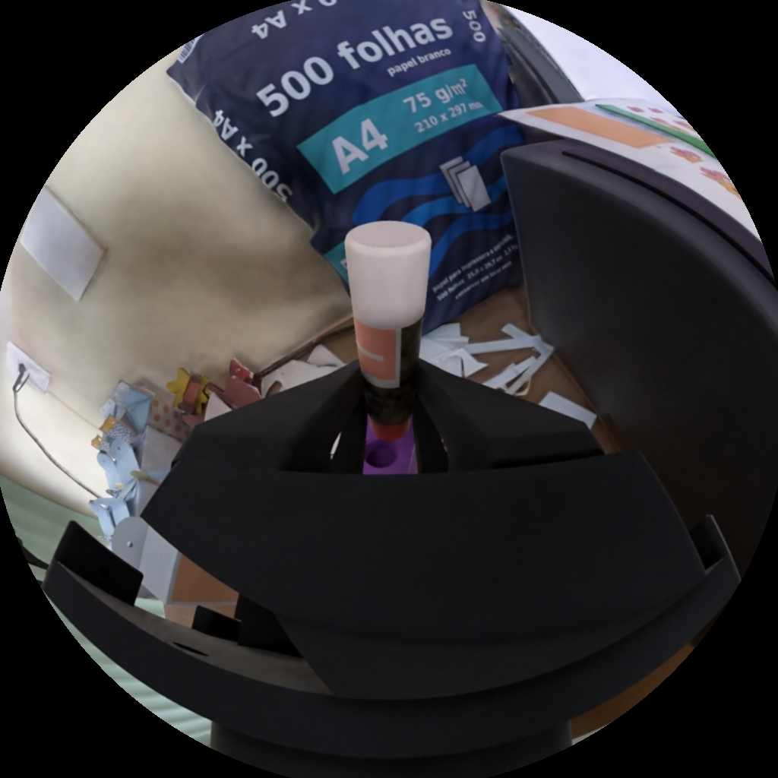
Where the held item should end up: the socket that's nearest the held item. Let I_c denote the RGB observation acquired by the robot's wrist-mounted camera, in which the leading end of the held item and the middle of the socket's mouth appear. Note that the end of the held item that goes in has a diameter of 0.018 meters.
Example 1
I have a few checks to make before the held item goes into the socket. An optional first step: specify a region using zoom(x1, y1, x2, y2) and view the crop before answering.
zoom(280, 310, 470, 500)
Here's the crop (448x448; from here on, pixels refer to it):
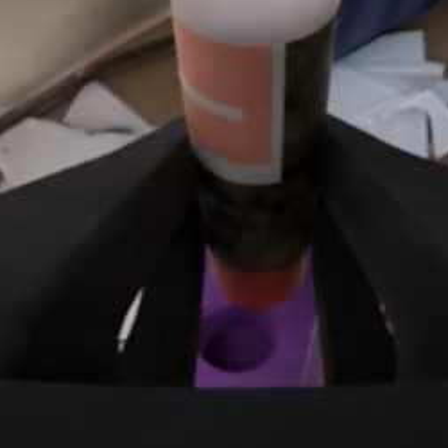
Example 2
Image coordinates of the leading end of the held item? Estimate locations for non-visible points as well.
(258, 269)
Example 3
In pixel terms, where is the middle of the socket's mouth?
(235, 331)
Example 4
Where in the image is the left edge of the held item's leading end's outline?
(212, 273)
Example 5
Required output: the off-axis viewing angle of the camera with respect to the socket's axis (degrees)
19°
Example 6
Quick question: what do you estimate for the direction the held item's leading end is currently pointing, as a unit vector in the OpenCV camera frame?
[0.01, 0.58, 0.81]
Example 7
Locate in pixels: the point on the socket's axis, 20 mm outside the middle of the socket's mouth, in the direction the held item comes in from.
(230, 298)
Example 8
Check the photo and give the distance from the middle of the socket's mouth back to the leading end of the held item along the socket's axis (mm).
28 mm
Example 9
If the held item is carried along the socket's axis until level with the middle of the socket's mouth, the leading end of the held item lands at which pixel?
(260, 322)
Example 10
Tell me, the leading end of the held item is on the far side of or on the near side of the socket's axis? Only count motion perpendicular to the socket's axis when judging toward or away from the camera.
Far side
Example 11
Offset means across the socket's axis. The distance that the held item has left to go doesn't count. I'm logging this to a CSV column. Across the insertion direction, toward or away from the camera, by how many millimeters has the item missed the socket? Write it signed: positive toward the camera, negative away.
-2
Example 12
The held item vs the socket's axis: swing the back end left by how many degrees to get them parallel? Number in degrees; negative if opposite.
1
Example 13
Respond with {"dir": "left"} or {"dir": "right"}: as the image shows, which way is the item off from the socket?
{"dir": "right"}
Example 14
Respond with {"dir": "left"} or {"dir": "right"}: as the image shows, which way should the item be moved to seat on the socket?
{"dir": "left"}
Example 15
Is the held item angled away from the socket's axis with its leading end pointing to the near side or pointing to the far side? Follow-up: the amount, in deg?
Near side, 4°
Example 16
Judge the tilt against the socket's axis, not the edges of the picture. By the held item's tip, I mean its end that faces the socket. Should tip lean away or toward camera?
away
